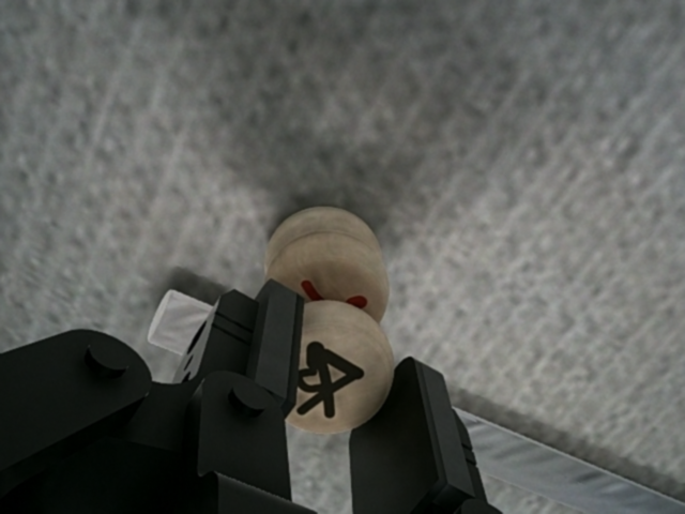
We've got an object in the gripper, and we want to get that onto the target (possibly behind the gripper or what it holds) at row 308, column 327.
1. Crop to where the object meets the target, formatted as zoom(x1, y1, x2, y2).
zoom(230, 240, 450, 460)
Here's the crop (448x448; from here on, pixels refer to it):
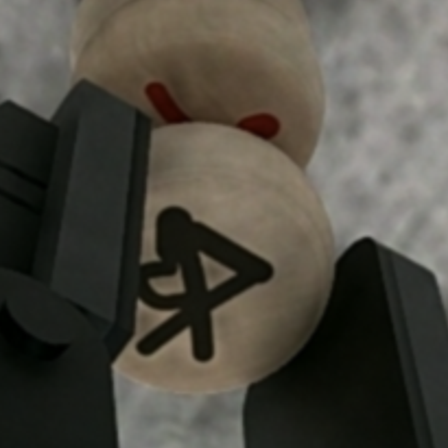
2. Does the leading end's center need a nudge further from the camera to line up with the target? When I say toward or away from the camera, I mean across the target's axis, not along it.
no
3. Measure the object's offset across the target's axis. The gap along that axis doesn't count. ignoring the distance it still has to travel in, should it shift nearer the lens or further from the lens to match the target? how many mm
nearer the lens, 5.4 mm
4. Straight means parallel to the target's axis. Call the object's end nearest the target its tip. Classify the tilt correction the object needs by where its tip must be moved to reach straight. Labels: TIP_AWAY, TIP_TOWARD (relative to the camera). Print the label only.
TIP_TOWARD
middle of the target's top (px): (198, 138)
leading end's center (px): (196, 227)
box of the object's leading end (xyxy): [71, 115, 321, 332]
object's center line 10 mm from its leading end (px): (196, 284)
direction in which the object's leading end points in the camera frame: [-0.02, -0.40, 0.92]
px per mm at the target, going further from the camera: 8.1
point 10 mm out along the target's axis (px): (200, 206)
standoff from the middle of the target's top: 6.8 mm
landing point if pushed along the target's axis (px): (195, 181)
